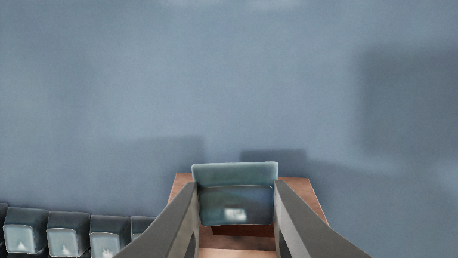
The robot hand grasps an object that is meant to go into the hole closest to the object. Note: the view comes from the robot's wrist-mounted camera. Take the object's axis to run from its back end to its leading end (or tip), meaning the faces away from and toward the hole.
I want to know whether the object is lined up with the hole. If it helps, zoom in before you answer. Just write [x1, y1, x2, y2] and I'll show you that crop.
[110, 68, 300, 258]
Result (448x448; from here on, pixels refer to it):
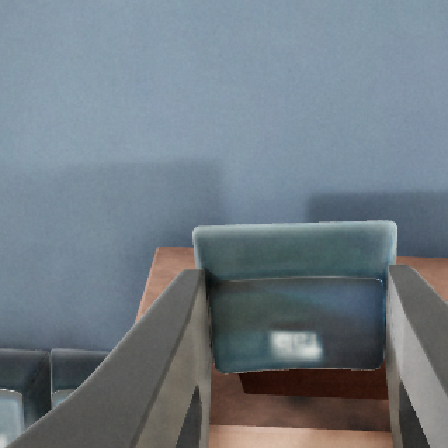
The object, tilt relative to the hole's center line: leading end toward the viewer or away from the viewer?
Away
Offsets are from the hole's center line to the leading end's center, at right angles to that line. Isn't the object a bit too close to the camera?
Yes
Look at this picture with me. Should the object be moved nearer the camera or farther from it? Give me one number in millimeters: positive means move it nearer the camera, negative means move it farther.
-4 mm
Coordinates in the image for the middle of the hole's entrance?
[331, 370]
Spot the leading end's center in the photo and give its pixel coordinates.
[298, 353]
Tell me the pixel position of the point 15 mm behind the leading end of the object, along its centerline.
[295, 258]
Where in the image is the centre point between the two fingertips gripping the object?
[296, 303]
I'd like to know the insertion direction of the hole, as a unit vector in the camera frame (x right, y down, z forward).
[-0.05, 0.94, 0.34]
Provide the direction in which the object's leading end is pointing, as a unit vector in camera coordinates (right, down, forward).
[0.03, 0.92, 0.38]
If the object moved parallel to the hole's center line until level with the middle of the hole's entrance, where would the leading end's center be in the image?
[296, 382]
